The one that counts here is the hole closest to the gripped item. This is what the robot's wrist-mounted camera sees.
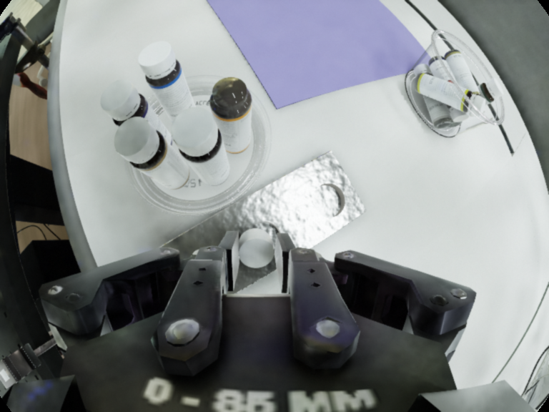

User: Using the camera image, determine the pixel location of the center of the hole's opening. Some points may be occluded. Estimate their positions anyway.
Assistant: [263, 239]

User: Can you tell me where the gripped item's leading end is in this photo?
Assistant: [254, 242]

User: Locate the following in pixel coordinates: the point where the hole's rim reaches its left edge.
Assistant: [245, 239]

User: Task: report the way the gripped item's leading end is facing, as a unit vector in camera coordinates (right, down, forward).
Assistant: [-0.14, -0.36, 0.92]

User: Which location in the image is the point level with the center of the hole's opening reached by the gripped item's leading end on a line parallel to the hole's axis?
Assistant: [254, 241]

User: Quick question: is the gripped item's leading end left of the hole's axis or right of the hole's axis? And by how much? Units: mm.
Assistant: left, 6.5 mm

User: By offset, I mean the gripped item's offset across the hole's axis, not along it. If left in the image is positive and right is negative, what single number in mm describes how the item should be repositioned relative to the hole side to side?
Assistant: -6.5 mm

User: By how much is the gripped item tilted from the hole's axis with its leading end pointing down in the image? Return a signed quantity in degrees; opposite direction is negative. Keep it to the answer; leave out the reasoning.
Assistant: -28

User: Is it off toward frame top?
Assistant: No

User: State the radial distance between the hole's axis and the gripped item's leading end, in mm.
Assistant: 6.6 mm
